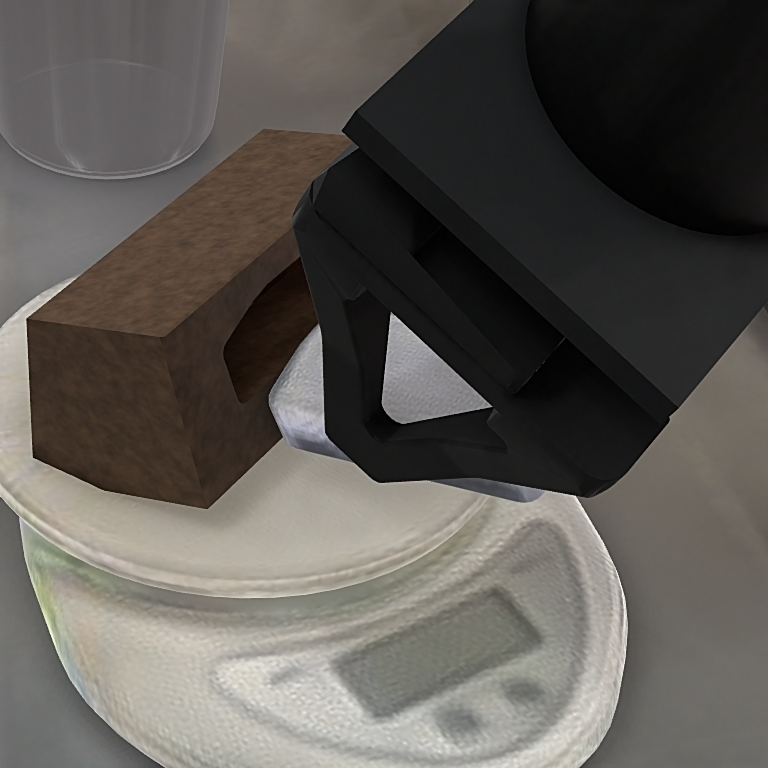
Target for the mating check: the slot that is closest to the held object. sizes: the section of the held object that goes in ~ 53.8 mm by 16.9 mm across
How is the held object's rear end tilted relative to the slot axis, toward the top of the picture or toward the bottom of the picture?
down
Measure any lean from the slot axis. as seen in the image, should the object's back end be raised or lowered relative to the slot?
it should be raised.
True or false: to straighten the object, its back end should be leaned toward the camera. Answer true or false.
false
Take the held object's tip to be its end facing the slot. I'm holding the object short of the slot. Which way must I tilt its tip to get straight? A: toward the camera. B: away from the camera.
A
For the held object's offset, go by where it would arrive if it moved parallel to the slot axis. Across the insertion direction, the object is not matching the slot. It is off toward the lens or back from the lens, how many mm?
Back from the lens, 8.0 mm.
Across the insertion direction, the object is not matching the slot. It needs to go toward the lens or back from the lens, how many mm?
Toward the lens, 8.0 mm.
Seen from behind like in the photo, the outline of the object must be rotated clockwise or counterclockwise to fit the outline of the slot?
clockwise
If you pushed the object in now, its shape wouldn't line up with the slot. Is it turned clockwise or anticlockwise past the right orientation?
It's turned anticlockwise past it.
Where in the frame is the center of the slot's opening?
(306, 298)
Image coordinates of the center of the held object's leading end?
(345, 335)
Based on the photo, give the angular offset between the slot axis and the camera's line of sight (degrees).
55°
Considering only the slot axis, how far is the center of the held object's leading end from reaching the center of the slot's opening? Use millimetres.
4.8 mm
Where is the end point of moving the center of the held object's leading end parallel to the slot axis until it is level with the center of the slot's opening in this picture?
(325, 332)
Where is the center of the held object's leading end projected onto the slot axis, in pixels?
(326, 301)
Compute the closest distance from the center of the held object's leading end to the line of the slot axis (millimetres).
10.0 mm
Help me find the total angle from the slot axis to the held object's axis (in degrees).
5°
